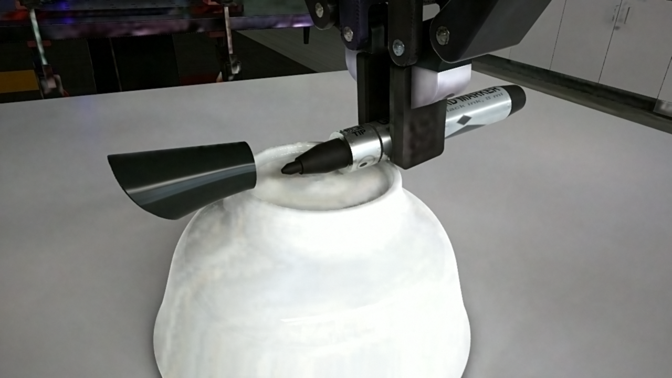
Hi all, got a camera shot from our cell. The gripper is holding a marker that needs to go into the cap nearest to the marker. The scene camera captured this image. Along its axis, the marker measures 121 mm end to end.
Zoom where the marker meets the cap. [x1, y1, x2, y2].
[210, 110, 370, 270]
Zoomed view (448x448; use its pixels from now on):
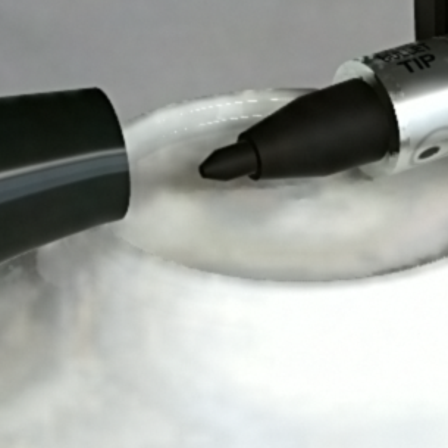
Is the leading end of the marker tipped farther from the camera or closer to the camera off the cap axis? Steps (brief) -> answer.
Leading end at (199, 172)
30 mm back along its center line: (403, 107)
If it were straight, that would be at (415, 131)
The difference has a component of 5.4 px farther from the camera
At about 3.86 px/mm, that's 5.4 / 3.86 = 1.4 mm
Its tail end leans asin(1.4 / 30) = 3° that way, so its leading end points closer to the camera
Answer: closer
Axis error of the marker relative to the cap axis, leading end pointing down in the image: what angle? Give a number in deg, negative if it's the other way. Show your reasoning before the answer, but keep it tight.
Leading end at (199, 172)
30 mm back along its center line: (403, 107)
If it were straight, that would be at (415, 131)
The difference has a component of 25.5 px up in the image
At about 7.78 px/mm, that's 25.5 / 7.78 = 3.3 mm
Its tail end leans asin(3.3 / 30) = 6° that way, so its leading end points down in the image
Answer: 6
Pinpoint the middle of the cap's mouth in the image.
(106, 154)
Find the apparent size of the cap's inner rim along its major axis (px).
117 px
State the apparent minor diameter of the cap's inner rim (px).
34 px
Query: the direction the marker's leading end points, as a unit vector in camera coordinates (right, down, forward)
[-0.83, 0.30, -0.48]
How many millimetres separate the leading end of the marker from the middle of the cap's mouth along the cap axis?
10.6 mm
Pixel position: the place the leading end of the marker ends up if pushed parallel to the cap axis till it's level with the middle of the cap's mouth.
(114, 188)
